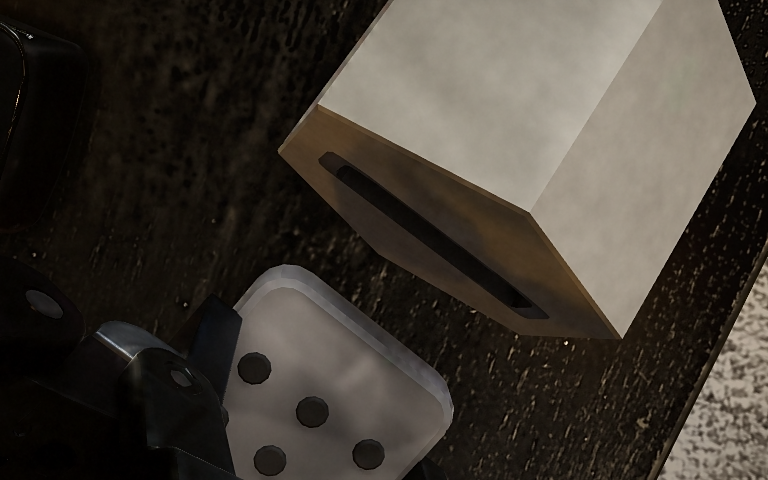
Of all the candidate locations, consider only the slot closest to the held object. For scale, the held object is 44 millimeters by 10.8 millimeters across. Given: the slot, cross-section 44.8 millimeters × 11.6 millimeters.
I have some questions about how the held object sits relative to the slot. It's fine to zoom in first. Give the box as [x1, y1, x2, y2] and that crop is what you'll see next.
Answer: [150, 10, 620, 480]
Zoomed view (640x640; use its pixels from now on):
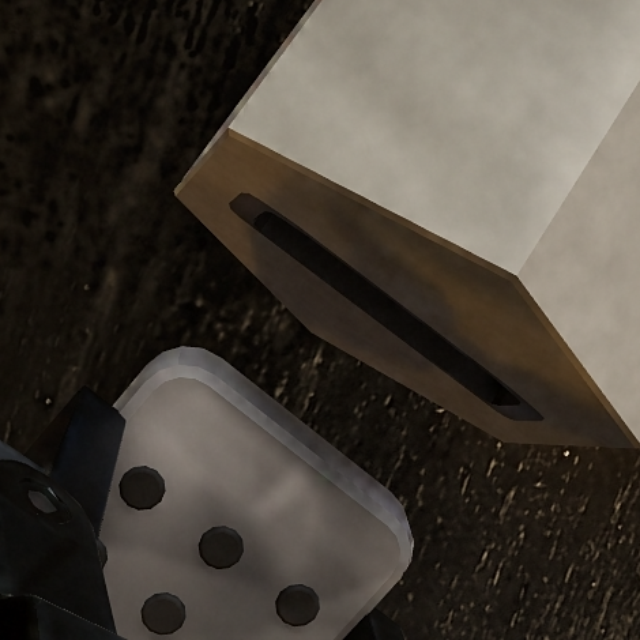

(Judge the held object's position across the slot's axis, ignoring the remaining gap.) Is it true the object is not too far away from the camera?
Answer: Yes

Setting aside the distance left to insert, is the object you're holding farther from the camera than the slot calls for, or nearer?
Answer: Nearer

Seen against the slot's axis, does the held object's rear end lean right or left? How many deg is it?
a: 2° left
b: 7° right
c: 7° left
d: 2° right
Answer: c

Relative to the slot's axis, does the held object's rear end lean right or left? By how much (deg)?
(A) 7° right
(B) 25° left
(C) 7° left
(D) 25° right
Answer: C

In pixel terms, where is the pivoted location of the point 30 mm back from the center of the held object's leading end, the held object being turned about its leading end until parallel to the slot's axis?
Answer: [178, 630]

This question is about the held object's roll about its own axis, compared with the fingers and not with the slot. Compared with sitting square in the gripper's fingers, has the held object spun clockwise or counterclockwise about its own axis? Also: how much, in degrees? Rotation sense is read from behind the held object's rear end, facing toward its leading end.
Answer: Counterclockwise, 4°

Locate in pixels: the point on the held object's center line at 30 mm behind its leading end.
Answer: [166, 595]

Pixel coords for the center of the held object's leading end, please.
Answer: [308, 432]

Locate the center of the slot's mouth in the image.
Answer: [387, 312]

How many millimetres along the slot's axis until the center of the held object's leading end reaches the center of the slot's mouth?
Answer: 20.4 mm

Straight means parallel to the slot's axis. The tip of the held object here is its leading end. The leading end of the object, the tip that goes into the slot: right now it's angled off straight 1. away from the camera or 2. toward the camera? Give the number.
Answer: 2
